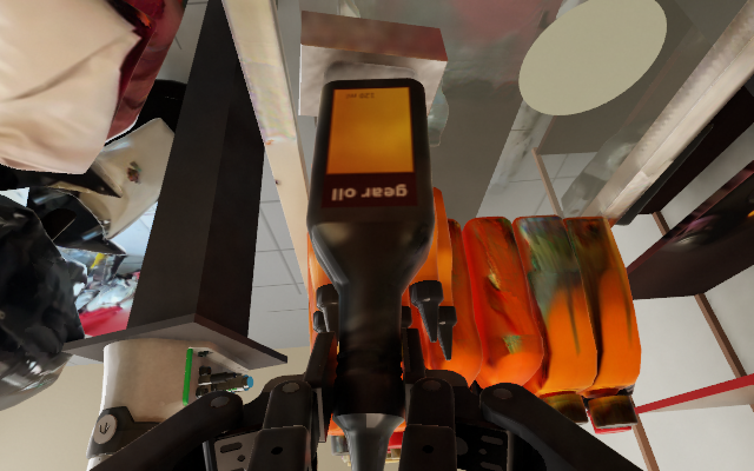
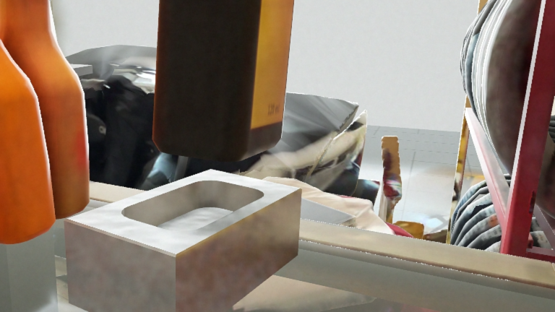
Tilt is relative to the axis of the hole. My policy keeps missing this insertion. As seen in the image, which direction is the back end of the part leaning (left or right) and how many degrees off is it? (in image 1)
Left, 5 degrees
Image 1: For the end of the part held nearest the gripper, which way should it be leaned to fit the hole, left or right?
right
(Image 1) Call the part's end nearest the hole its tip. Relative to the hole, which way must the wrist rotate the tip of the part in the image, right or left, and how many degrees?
Left, 5 degrees
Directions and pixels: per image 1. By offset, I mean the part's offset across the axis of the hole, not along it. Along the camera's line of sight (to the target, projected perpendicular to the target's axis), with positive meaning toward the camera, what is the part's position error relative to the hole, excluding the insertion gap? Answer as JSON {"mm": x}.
{"mm": 10.5}
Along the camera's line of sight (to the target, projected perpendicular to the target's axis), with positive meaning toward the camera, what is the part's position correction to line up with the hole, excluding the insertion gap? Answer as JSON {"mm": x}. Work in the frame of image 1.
{"mm": -10.5}
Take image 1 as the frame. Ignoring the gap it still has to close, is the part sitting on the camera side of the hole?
Yes
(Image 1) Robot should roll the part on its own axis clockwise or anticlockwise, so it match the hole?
clockwise
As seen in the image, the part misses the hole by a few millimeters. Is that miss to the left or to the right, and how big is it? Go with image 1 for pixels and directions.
To the right, 1.1 mm
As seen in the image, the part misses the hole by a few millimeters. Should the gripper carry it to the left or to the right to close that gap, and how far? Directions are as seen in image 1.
To the left, 1.1 mm
